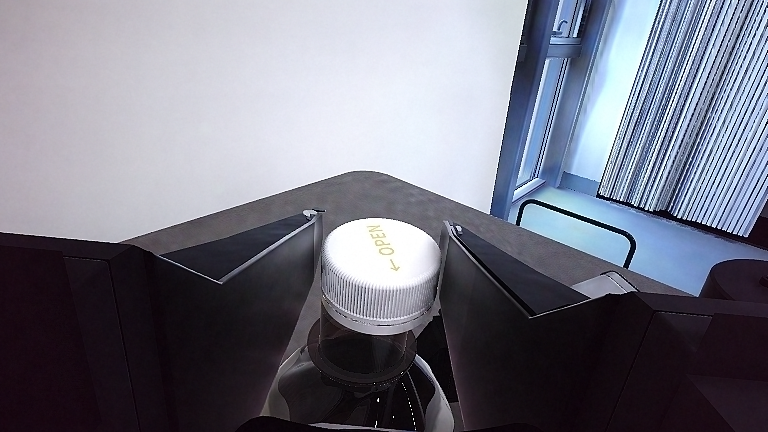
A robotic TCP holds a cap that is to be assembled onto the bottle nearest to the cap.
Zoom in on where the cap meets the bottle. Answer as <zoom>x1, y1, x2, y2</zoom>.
<zoom>270, 200, 460, 390</zoom>
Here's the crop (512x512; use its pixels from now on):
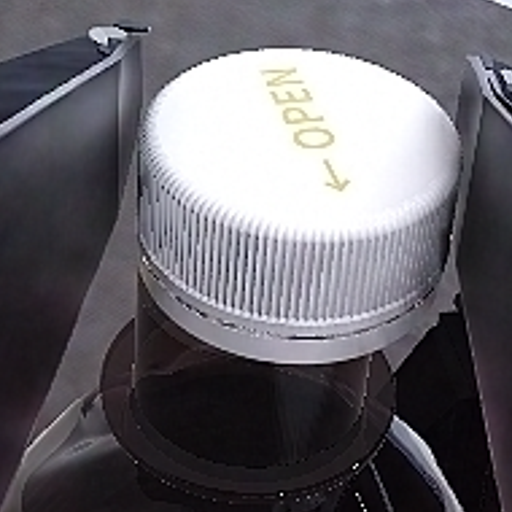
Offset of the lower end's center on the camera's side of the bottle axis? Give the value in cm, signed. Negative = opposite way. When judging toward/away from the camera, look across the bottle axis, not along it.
0.0
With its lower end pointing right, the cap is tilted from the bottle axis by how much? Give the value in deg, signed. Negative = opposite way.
+1
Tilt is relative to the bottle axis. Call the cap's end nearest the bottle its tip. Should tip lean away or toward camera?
toward
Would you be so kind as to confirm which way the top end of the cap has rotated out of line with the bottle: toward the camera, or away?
Toward
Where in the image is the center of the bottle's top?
(260, 277)
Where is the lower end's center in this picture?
(290, 252)
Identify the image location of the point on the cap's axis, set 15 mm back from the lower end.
(303, 127)
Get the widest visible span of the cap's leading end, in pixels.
304 px
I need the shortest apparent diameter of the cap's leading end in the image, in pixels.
202 px
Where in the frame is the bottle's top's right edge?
(382, 290)
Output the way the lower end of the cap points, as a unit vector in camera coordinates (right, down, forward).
[-0.08, 0.86, 0.50]
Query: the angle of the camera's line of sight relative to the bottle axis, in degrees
51°
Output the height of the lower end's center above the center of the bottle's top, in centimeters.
0.4 cm
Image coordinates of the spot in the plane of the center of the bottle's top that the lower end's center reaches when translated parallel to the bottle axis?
(287, 281)
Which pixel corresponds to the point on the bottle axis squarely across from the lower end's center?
(263, 248)
